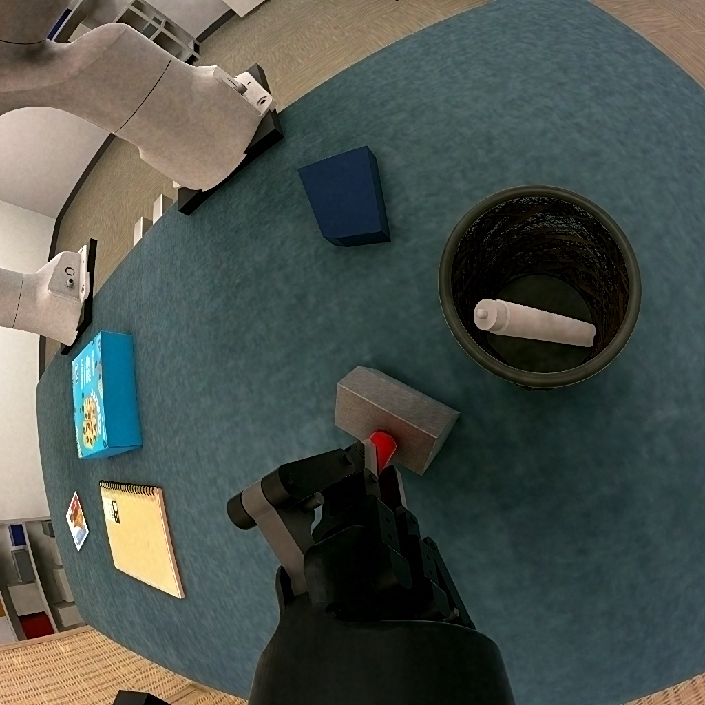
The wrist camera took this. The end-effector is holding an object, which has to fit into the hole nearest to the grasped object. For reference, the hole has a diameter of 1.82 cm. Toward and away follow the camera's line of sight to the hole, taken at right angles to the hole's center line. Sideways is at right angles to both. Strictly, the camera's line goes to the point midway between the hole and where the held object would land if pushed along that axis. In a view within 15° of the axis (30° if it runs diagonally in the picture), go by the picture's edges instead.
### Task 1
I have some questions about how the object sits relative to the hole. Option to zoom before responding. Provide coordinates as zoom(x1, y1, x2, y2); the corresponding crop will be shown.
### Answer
zoom(330, 390, 430, 490)
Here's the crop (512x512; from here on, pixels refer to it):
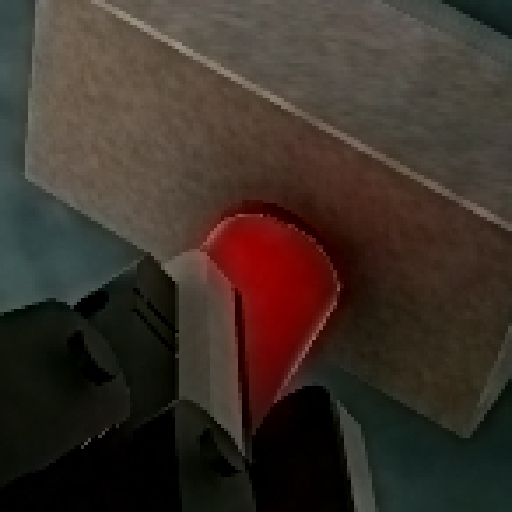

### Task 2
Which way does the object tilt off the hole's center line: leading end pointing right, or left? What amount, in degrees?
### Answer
left, 6°

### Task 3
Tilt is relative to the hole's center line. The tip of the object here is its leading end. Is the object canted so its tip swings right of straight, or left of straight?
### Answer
Left

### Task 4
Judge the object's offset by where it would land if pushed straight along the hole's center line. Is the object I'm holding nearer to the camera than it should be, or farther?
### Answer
It's nearer than it should be.

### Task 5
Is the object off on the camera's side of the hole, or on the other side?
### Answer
the camera's side
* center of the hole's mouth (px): [279, 258]
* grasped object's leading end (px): [277, 262]
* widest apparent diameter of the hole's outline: 144 px
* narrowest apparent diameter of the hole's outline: 86 px
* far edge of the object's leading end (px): [250, 294]
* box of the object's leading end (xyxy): [215, 209, 341, 313]
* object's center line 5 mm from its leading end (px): [259, 289]
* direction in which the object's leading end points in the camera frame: [0.49, -0.50, 0.71]
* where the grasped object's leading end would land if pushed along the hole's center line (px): [286, 253]
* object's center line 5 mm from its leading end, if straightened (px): [256, 287]
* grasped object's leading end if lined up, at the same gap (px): [270, 267]
